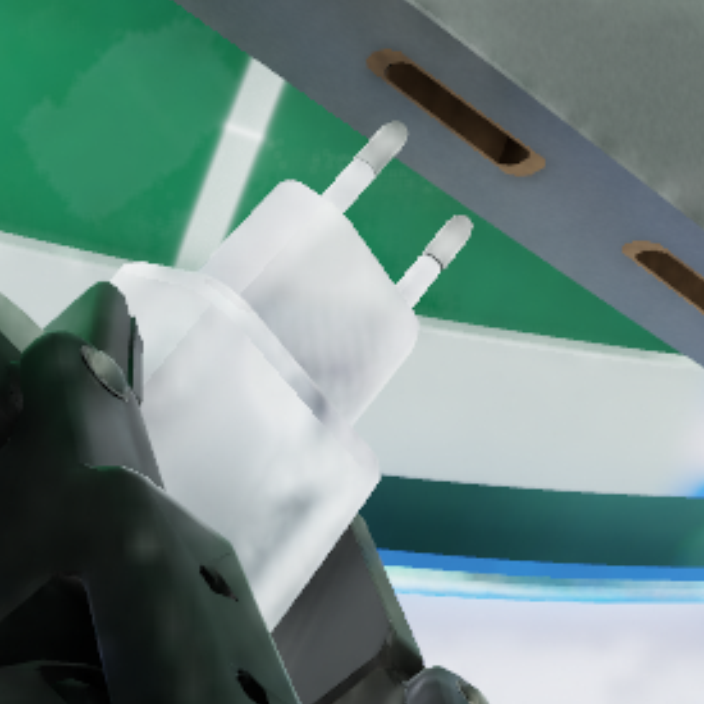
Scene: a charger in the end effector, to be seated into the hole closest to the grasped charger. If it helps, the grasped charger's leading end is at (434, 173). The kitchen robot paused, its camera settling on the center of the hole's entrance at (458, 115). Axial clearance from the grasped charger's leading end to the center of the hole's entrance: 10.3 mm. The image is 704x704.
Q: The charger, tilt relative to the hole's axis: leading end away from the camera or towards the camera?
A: away
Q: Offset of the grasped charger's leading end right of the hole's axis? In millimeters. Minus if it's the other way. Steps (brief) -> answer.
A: Leading end at (434, 173), hole at (458, 115)
Gap along the axis ≈ 10.3 mm
Pushed straight in, it lands at (460, 116)
Its miss has a component of 2.5 px right
Scale that way ≈ 6.65 px/mm
Offset = 2.5 / 6.65 = 0.4 mm
So: 0.4
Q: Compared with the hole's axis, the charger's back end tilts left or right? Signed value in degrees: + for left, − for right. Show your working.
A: Leading end at (434, 173)
50 mm back along its center line: (212, 434)
If it were straight, that would be at (290, 489)
The difference has a component of 92.5 px left
At about 7.81 px/mm, that's 92.5 / 7.81 = 11.8 mm
Its back end leans asin(11.8 / 50) = 14° that way, so its leading end points right
So: 14
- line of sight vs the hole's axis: 62°
